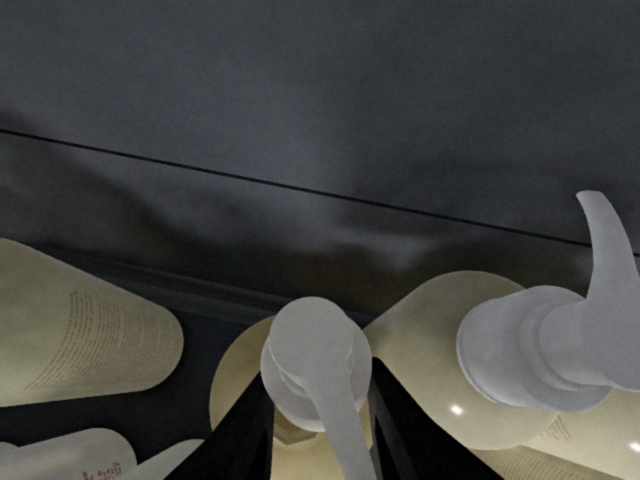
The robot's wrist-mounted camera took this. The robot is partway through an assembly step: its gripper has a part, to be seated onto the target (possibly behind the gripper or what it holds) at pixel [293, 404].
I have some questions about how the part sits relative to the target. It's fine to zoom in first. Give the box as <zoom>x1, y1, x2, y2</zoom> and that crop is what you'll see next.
<zoom>230, 280, 430, 480</zoom>
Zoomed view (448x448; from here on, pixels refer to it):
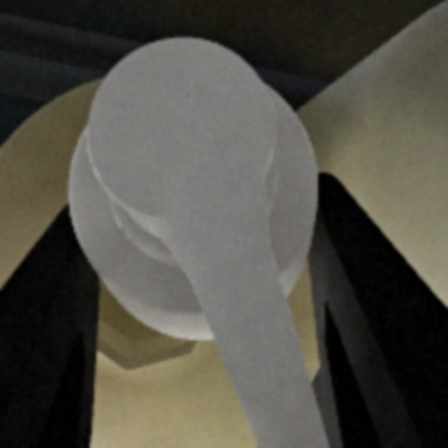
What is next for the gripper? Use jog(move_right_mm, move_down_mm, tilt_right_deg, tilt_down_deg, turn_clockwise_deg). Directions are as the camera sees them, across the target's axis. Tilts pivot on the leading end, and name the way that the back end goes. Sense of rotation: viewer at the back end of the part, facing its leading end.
jog(-8.3, 8.8, 5, 13, 0)
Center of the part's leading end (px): (201, 217)
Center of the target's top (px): (141, 279)
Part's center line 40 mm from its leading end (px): (180, 122)
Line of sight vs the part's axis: 13°
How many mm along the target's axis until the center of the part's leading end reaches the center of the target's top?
Can't tell exactly from nearly end-on: about 12 to 27 mm. A look from the side would help.
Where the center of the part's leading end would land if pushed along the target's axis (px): (198, 216)
